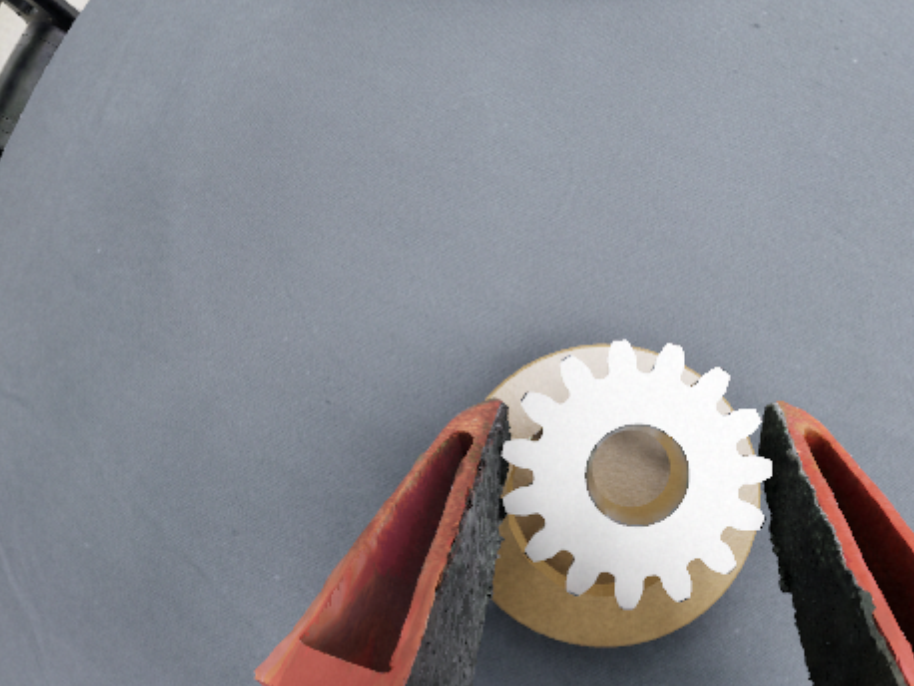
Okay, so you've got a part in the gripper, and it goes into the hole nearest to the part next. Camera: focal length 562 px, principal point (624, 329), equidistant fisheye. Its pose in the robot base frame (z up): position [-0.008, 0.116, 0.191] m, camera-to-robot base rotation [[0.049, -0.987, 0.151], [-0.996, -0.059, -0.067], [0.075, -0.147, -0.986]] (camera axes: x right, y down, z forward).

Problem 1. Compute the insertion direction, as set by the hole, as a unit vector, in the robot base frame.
[0.00, 0.00, -1.00]

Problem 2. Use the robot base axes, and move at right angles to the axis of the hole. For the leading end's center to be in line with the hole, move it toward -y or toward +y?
+y

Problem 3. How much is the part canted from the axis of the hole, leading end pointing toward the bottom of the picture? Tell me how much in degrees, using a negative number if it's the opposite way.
3

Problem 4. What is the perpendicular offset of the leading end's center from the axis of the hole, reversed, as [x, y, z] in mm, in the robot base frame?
[-10.7, 3.1, 0.0]

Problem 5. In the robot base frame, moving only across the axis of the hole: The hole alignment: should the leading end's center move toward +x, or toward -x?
-x

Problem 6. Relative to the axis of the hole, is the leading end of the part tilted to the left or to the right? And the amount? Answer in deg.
Right, 3°

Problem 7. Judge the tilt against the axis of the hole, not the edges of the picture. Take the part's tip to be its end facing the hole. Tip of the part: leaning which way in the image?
Right

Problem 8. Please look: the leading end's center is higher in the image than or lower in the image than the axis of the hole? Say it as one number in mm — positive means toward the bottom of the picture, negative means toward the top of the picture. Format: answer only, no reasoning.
-10.6
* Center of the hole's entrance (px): (607, 502)
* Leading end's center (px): (631, 468)
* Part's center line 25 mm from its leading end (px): (637, 475)
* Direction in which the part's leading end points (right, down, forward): [-0.03, 0.20, 0.98]

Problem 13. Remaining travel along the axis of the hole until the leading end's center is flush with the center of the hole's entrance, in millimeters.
Hard to tell when looking along the axis: probably 12 to 27 mm. A side view would help.
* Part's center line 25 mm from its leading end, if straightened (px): (645, 484)
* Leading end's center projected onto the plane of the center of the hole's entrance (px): (622, 458)
